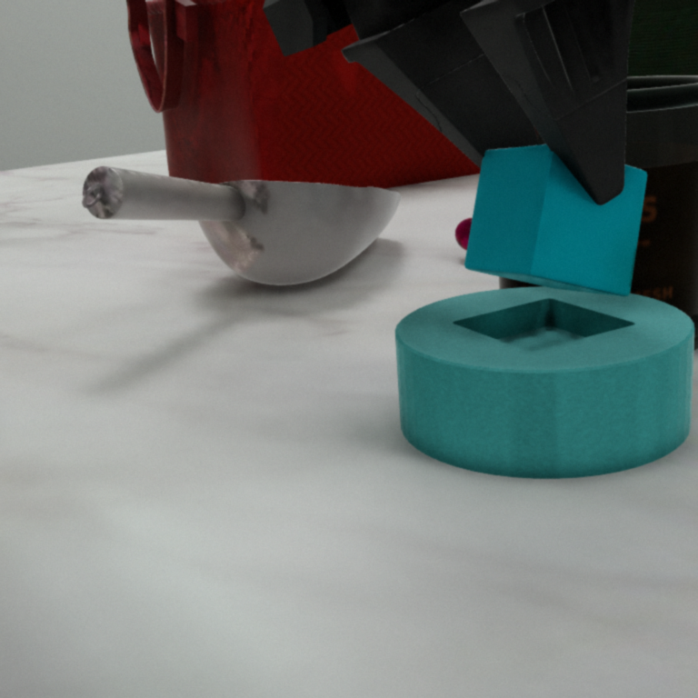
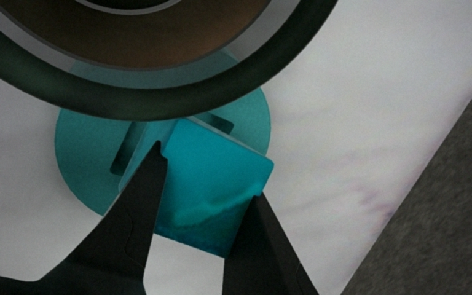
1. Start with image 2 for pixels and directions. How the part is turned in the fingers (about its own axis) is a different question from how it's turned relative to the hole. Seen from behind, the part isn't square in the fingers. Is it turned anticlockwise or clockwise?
clockwise

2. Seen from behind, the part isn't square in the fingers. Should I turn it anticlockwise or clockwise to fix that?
anticlockwise

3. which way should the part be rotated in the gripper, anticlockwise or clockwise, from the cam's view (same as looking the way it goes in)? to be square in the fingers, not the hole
anticlockwise

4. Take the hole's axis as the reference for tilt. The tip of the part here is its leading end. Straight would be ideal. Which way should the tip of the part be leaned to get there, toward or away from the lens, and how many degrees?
Toward the lens, 19°

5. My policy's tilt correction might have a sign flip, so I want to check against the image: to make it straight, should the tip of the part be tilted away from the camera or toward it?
The tip should be tilted toward the camera.

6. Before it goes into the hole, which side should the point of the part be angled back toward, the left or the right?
It should be angled back toward the right.

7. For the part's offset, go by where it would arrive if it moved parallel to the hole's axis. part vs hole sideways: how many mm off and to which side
1.0 mm, right

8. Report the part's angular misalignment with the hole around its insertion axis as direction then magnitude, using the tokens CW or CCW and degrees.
CW 4

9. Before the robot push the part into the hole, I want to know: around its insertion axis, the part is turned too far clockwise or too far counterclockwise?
Too far clockwise
